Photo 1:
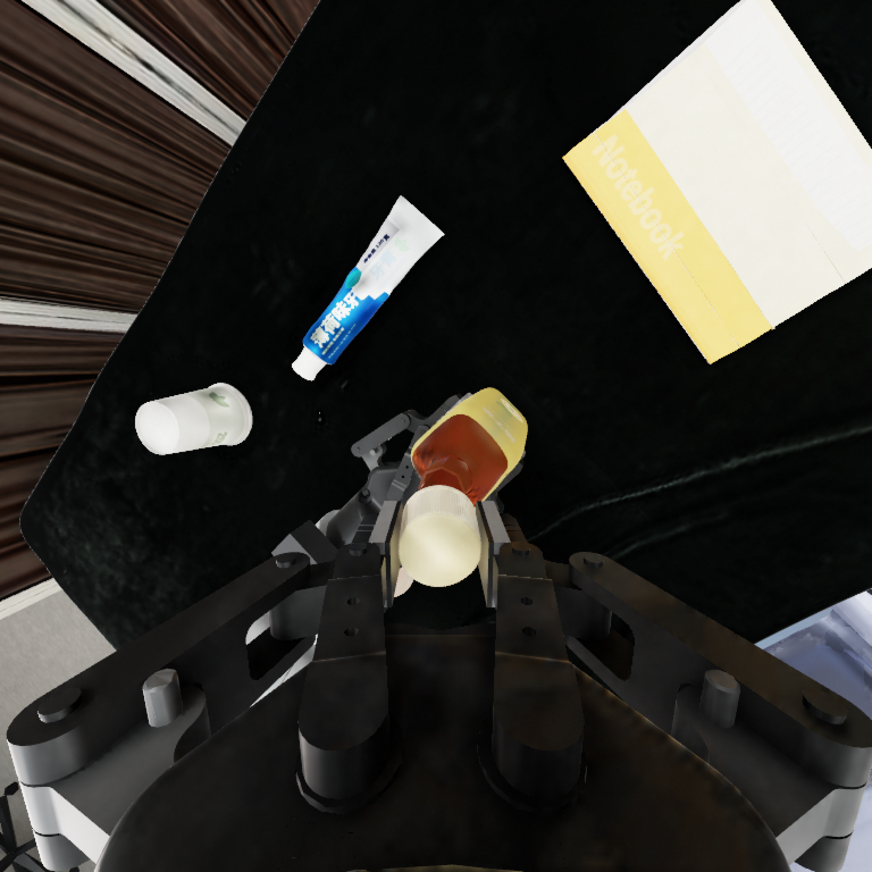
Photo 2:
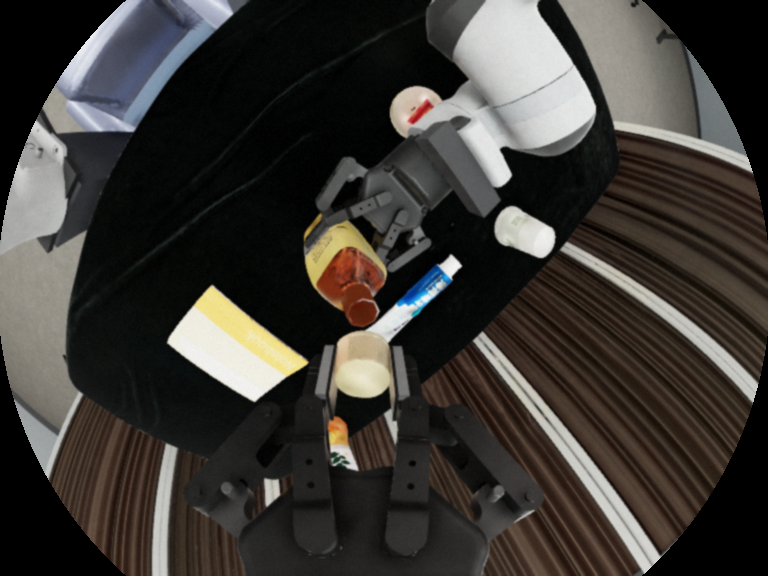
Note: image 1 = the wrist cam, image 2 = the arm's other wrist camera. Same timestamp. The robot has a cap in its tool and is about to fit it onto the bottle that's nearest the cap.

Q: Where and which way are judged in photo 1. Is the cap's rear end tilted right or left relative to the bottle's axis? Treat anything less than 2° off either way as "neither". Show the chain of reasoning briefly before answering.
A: Leading end at (440, 519)
20 mm back along its center line: (440, 544)
If it were straight, that would be at (426, 541)
The difference has a component of 12.9 px right
At about 2.67 px/mm, that's 12.9 / 2.67 = 4.8 mm
Its rear end leans asin(4.8 / 20) = 14° that way, so its leading end points left
=> Right
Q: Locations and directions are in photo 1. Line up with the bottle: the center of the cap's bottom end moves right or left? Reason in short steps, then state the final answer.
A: Leading end at (440, 519), bottle at (441, 489)
Gap along the axis ≈ 37.1 mm
Pushed straight on, it lands at (457, 489)
Its miss has a component of 16.2 px right
Scale that way ≈ 1.94 px/mm
Offset = 16.2 / 1.94 = 8.4 mm
=> Left
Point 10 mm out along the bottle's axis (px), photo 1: (436, 496)
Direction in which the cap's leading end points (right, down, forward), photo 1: [0.01, -0.25, 0.97]
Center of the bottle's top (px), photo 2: (362, 313)
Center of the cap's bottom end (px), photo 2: (363, 350)
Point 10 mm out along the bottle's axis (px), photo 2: (366, 321)
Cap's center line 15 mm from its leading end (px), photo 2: (362, 367)
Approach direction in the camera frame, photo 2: [-0.29, -0.47, 0.84]
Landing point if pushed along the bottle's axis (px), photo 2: (351, 315)
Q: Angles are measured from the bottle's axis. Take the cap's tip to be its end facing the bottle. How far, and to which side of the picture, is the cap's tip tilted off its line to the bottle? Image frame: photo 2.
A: 13° to the right
